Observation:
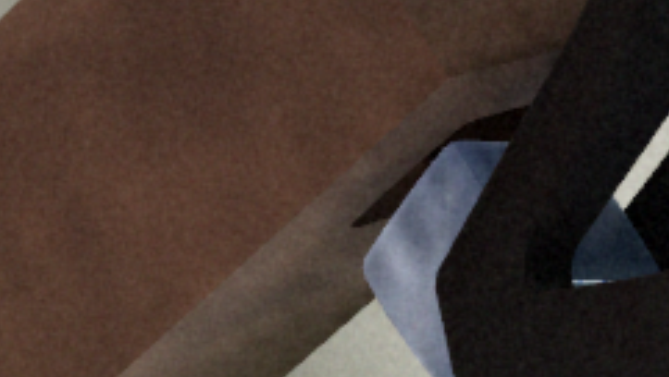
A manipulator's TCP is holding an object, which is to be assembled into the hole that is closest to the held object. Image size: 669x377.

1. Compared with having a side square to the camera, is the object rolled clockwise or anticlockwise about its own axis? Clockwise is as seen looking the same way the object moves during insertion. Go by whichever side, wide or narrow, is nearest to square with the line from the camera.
Anticlockwise
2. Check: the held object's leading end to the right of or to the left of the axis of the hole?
Left
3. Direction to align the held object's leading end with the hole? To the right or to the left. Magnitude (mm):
Right, 2 mm
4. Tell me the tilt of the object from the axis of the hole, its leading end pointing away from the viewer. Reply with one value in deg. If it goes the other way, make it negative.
16
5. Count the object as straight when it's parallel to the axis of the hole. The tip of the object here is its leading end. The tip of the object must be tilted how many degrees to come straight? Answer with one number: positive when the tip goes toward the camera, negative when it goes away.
+16°
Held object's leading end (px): (464,197)
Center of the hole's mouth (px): (463,160)
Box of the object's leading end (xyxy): [345, 131, 581, 260]
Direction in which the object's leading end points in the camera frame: [-0.49, -0.75, 0.44]
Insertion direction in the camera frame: [-0.53, -0.83, 0.17]
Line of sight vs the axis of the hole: 77°
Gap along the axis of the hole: 4 mm
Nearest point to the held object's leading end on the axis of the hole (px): (483,192)
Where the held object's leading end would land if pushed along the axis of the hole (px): (443,165)
